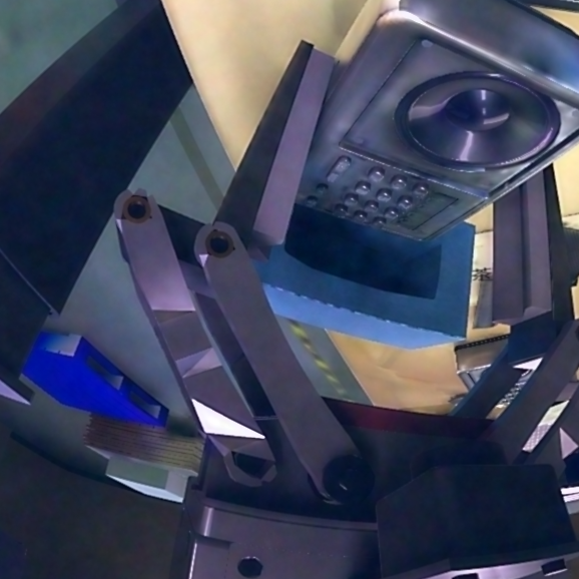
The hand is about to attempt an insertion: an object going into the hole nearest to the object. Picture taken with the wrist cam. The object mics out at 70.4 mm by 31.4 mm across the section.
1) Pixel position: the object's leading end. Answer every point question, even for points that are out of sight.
(356, 194)

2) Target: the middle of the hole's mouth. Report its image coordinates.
(368, 249)

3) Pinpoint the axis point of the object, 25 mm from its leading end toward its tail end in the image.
(380, 170)

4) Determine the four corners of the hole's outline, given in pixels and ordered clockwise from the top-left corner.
(300, 187), (443, 238), (435, 304), (280, 257)

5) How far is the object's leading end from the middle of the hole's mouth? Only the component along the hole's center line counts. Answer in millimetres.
13 mm

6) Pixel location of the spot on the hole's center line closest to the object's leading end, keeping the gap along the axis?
(381, 240)

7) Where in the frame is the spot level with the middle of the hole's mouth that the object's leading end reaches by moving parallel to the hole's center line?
(345, 204)

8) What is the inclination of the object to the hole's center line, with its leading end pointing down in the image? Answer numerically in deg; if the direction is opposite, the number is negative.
+1

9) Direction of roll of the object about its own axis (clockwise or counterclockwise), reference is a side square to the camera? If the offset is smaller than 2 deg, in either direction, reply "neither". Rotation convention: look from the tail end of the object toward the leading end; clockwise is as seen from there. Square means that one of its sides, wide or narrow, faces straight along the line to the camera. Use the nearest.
counterclockwise

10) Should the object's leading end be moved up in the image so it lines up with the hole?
no

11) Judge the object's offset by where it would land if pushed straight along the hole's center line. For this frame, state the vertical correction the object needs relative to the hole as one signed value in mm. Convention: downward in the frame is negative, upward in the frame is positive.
-19 mm

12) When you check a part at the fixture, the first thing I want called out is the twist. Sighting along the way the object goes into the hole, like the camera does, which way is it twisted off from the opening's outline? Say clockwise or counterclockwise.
counterclockwise

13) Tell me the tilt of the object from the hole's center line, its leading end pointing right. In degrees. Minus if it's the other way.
+1
